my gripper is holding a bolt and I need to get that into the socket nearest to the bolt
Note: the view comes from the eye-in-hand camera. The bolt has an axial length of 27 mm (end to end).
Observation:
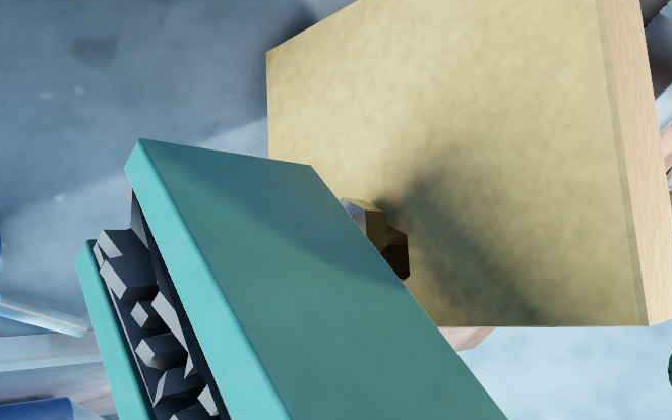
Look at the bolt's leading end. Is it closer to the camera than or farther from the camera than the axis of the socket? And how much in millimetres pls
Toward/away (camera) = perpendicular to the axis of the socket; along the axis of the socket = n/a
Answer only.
1.8 mm farther

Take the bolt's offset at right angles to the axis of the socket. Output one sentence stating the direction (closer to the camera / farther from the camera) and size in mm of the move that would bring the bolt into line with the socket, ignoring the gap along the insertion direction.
Move it 1.8 mm closer to the camera.

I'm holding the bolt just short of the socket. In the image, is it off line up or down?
up
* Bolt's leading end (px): [364, 232]
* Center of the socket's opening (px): [380, 258]
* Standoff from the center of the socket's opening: 2.5 mm
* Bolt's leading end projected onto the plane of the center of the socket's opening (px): [374, 233]
